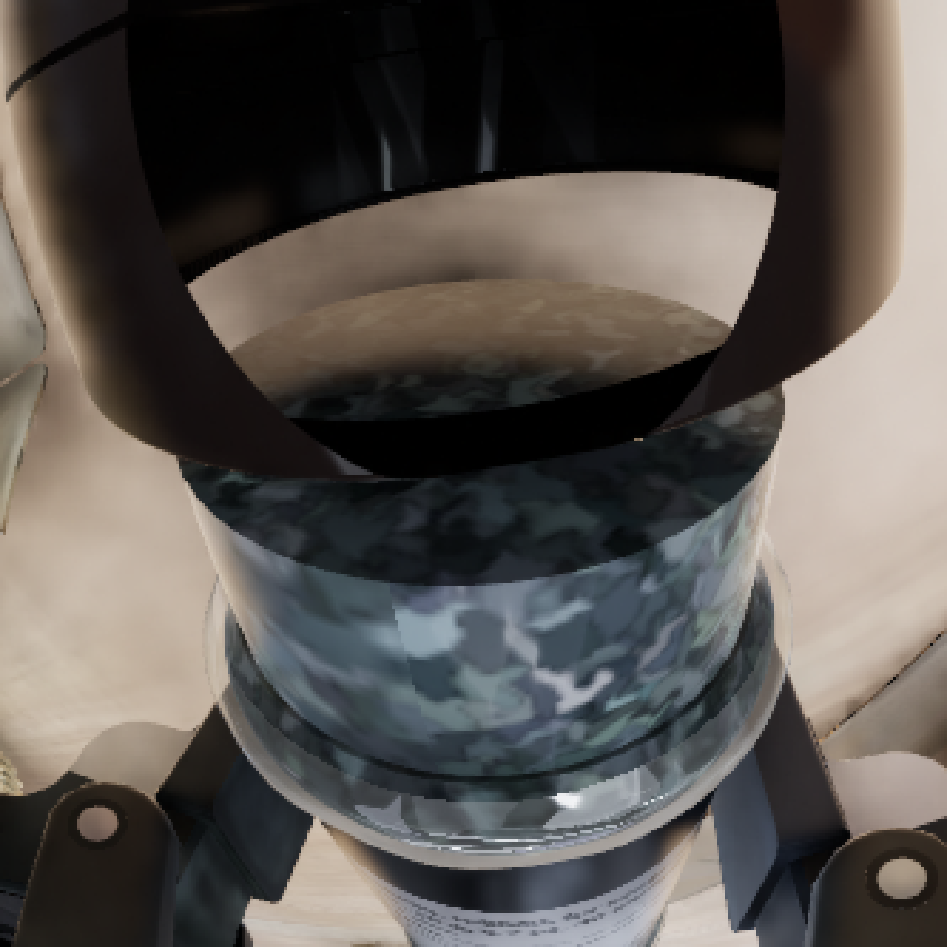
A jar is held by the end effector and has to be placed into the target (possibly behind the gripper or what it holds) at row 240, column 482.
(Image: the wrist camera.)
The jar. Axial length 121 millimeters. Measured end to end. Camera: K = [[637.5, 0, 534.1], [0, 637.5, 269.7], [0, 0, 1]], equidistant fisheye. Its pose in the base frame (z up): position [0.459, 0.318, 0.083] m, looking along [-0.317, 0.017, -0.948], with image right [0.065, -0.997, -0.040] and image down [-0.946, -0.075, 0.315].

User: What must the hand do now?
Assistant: Swing the jar's tail end 6 degrees to the right, pivoting on its leading end. Move the jar 2 mm to the right. Then guide it straight in.
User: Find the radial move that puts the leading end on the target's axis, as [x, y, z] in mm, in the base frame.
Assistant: [0.4, -1.9, 0.1]
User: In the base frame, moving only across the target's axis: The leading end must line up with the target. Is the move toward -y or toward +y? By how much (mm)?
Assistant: 2 mm -y
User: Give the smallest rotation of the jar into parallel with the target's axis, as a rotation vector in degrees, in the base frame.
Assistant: [0, -2, 5]
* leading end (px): [475, 370]
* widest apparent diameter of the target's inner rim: 690 px
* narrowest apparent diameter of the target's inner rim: 219 px
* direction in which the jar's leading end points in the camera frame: [-0.03, -0.96, -0.29]
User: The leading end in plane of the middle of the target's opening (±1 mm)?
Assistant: no
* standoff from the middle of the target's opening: 9 mm
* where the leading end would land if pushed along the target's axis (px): [452, 243]
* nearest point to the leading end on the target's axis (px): [503, 368]
